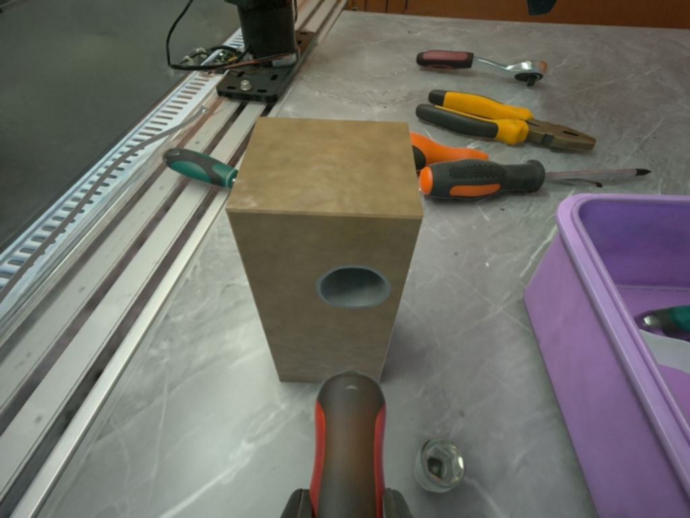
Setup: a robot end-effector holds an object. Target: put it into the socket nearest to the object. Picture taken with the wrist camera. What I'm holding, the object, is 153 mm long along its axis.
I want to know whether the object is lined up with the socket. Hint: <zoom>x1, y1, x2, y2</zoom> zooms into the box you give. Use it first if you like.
<zoom>70, 108, 480, 518</zoom>
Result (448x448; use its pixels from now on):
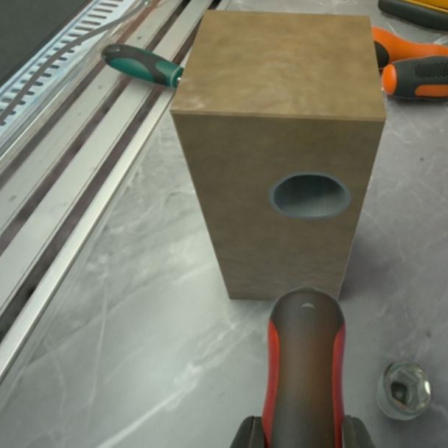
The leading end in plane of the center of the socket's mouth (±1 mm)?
No
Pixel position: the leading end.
[308, 291]
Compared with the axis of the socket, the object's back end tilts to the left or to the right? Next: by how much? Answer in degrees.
1 deg left
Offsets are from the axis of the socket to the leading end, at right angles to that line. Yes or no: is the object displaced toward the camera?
No
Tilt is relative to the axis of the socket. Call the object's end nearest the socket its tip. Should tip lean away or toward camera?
away
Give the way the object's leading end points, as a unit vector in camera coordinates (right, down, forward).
[0.05, -0.83, 0.56]
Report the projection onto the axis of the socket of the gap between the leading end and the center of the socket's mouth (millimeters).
28.9
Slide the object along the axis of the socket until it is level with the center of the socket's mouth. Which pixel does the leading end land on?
[309, 202]
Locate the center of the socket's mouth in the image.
[309, 197]
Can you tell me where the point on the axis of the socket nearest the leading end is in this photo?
[308, 287]
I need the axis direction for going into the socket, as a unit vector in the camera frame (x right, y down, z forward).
[0.03, -0.77, 0.64]
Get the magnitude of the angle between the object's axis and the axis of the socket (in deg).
6
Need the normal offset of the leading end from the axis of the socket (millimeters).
2.5
